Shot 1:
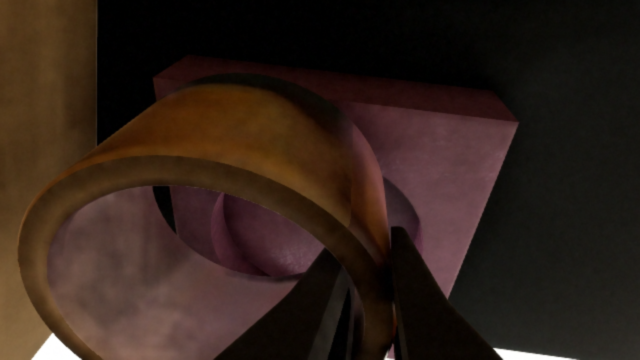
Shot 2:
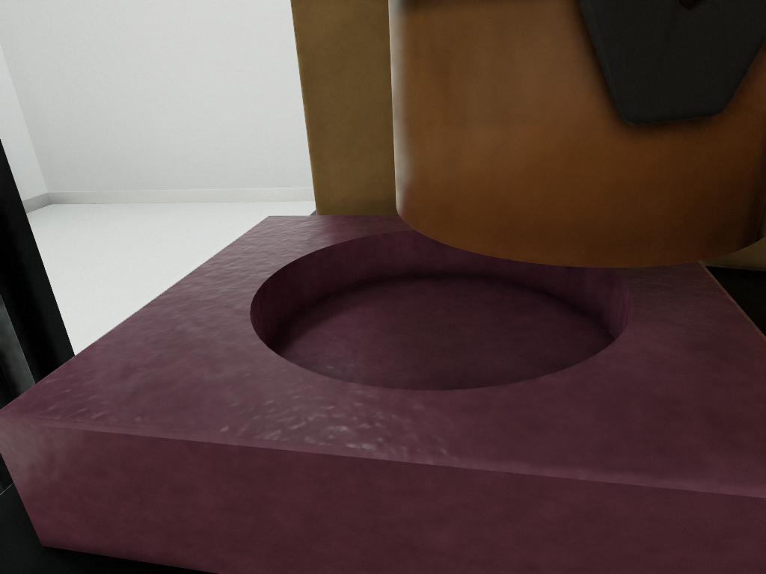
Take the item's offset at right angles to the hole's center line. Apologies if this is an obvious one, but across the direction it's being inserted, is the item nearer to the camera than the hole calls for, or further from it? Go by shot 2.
further
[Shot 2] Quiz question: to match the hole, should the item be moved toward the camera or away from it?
Toward it
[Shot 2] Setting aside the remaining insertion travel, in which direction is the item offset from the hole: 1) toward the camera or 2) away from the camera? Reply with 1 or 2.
2
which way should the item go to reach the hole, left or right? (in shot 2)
left
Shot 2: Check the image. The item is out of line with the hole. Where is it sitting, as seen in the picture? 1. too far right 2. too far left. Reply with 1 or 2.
1
